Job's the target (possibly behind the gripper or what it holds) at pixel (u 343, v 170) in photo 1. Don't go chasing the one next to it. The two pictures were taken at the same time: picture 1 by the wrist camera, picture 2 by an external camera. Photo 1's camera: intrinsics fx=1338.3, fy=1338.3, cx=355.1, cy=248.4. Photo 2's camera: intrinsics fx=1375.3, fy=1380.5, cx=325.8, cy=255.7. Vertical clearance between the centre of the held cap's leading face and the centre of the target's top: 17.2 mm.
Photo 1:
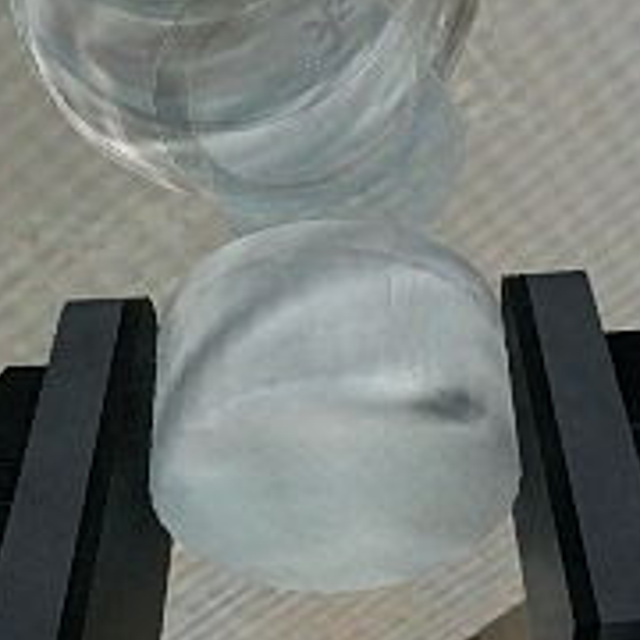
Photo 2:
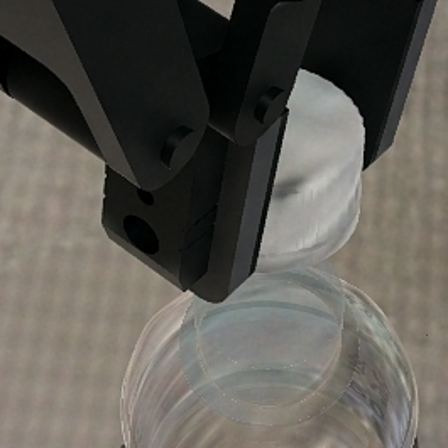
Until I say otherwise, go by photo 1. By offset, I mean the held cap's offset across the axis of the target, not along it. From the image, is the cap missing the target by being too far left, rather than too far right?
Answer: Yes
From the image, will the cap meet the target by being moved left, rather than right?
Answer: No
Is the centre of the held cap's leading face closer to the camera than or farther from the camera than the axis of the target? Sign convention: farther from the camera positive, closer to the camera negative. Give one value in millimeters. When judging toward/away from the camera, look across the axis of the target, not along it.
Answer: +4.4
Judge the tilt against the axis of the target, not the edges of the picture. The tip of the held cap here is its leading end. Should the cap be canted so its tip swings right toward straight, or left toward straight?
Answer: Left
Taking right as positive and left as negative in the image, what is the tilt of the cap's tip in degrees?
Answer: 14°
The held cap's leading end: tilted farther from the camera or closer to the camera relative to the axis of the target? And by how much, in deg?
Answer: 5° closer
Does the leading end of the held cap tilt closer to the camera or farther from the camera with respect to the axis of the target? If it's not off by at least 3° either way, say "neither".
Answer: Closer
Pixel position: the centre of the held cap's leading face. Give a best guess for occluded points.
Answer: [332, 344]
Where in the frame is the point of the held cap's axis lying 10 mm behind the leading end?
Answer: [336, 436]
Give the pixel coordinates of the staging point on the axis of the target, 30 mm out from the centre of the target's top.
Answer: [438, 372]
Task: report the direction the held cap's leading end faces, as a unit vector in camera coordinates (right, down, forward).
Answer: [-0.05, -0.72, 0.70]
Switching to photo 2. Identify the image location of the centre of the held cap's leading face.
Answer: [261, 202]
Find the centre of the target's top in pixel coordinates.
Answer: [268, 300]
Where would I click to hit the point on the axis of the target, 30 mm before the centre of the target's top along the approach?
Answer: [269, 206]
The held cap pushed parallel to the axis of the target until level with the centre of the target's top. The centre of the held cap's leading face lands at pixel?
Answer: [262, 255]
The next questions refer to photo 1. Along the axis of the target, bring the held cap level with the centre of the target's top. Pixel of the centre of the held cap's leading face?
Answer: [289, 233]
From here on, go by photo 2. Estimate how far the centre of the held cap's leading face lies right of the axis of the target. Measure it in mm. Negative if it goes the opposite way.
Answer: -1.1
